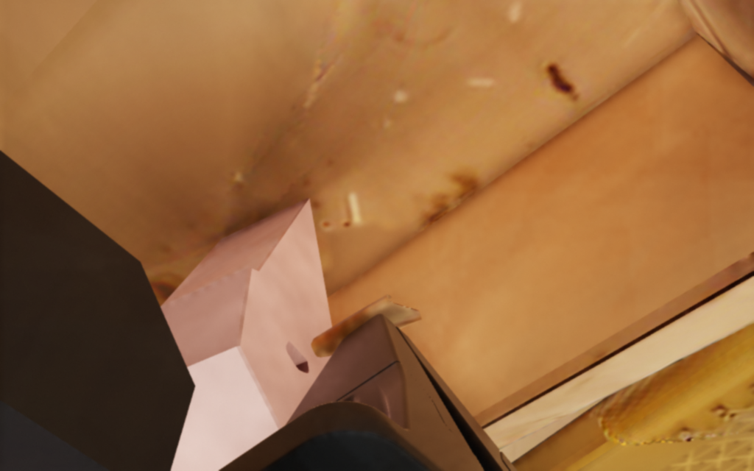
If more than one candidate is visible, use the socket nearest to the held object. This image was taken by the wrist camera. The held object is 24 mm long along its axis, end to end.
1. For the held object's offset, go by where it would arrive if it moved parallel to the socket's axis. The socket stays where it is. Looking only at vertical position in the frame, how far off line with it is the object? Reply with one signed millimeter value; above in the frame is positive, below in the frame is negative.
+0.8 mm
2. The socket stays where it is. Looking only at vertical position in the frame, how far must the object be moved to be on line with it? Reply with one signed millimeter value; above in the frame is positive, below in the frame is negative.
-0.8 mm
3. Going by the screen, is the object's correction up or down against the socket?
The correction is down on the screen.
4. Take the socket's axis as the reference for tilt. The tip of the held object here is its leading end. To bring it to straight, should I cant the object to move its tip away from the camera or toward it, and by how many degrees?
Tip away from the camera, 5°
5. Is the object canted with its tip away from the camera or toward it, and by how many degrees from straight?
Tip toward the camera, 5°
